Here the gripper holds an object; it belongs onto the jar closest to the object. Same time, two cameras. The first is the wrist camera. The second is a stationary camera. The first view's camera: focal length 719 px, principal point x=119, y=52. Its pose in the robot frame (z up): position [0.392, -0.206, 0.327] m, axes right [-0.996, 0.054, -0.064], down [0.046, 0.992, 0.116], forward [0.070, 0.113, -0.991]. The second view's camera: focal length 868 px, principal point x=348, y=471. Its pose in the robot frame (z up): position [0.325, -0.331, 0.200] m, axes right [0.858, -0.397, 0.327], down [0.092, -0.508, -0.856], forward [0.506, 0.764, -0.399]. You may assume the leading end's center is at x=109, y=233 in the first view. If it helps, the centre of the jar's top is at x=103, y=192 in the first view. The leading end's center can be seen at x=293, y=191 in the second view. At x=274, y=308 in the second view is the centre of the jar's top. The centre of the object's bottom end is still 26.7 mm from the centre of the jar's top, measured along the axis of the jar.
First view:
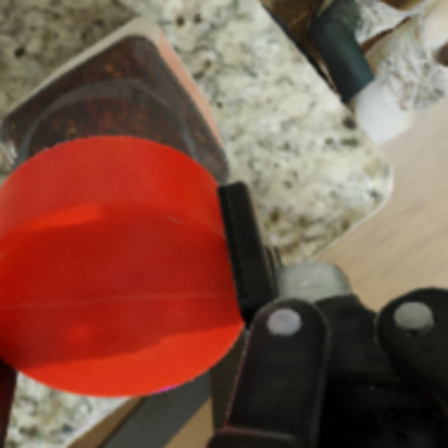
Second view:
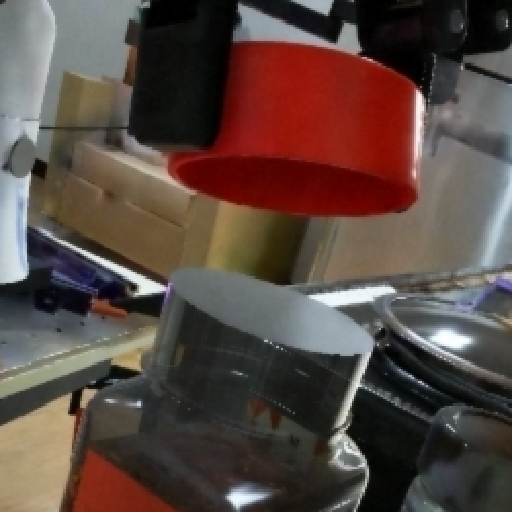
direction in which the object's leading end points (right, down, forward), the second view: [-0.10, 0.99, 0.10]
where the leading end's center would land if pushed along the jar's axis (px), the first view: x=117, y=196

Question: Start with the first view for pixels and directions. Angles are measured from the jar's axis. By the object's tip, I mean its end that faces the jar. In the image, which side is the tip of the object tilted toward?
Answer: Left
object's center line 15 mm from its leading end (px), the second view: x=299, y=122

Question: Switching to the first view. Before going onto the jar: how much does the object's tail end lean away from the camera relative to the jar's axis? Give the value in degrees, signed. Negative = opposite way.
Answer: 21
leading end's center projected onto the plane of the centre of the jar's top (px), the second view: x=259, y=303
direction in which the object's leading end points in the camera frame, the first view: [-0.02, -0.49, 0.87]
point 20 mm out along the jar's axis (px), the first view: x=96, y=218
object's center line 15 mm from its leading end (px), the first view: x=110, y=285

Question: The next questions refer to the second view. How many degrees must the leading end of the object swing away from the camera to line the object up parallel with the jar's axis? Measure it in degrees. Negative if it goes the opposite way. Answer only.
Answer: 19

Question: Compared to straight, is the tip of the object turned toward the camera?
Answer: Yes
